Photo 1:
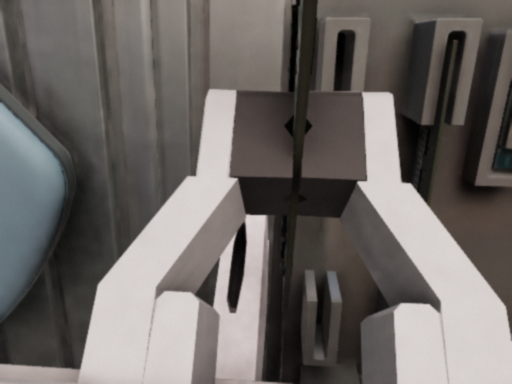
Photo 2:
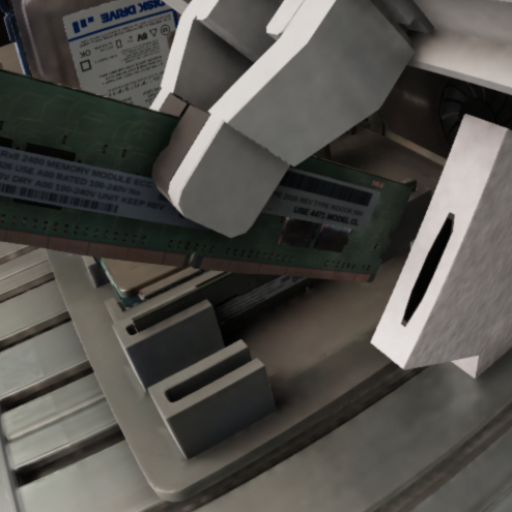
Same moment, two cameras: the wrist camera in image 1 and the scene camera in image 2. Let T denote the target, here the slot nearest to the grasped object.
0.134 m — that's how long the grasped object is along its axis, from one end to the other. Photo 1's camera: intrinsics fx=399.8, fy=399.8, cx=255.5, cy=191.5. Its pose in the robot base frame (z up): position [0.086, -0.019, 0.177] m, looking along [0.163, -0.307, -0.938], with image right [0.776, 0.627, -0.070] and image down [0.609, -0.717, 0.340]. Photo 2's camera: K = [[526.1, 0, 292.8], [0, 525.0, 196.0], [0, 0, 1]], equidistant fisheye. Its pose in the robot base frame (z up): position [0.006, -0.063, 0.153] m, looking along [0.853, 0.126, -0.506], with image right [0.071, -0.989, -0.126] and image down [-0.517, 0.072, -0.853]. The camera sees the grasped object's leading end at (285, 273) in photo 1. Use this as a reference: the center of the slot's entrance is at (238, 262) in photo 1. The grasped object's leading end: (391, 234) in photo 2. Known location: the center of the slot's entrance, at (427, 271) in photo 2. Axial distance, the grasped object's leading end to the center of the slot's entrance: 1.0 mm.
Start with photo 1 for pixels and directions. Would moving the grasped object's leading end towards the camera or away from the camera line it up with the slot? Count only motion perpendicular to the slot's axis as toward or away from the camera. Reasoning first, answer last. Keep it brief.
Photo 1: leading end at (285, 273), slot at (238, 262)
Photo 2: leading end at (391, 234), slot at (427, 271)
Let g be the gap along the axis, d the offset away from photo 1's camera, and s the offset to the right in photo 1
s ≈ 15.4 mm
In photo 1 it looks -5.8 mm out along the axis: 0.47 g + 0.87 d - 0.11 s = -5.8
In photo 2 it looks -10.0 mm across the axis (down is positive): 0.94 d - 0.33 s = -10.0
Solving: g = 0.9 mm, d = -5.2 mm
Answer: Away
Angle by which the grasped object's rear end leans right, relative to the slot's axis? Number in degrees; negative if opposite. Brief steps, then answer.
Leading end at (285, 273)
50 mm back along its center line: (292, 178)
If it were straight, that would be at (291, 172)
The difference has a component of 0.5 px left
At about 4.48 px/mm, that's 0.5 / 4.48 = 0.1 mm
Its rear end leans asin(0.1 / 50) = 0° that way
Answer: 0
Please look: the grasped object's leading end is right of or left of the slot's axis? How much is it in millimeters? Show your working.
Leading end at (285, 273), slot at (238, 262)
Gap along the axis ≈ 1.0 mm
Pushed straight in, it lands at (285, 274)
Its miss has a component of 46.8 px right
Scale that way ≈ 3.04 px/mm
Offset = 46.8 / 3.04 = 15.4 mm
Answer: Right, 15.4 mm
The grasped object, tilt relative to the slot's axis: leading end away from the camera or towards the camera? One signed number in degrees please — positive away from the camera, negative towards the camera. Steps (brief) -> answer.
Leading end at (285, 273)
50 mm back along its center line: (292, 178)
If it were straight, that would be at (291, 172)
The difference has a component of 6.0 px towards the camera
At about 3.43 px/mm, that's 6.0 / 3.43 = 1.7 mm
Its rear end leans asin(1.7 / 50) = 2° that way, so its leading end points away from the camera
Answer: +2
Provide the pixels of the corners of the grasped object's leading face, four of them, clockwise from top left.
(284, 232), (288, 232), (286, 321), (281, 320)
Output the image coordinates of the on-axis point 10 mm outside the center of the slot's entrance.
(236, 247)
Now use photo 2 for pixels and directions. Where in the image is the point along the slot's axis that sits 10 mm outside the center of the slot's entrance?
(405, 270)
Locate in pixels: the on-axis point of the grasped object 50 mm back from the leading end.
(253, 209)
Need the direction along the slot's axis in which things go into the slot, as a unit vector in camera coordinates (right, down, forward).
[0.76, 0.13, 0.63]
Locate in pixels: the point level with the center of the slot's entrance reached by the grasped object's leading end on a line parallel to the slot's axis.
(393, 235)
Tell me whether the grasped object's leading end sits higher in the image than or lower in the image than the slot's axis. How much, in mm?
Higher, 9.3 mm
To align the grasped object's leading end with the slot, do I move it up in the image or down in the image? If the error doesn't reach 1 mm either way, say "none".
Down
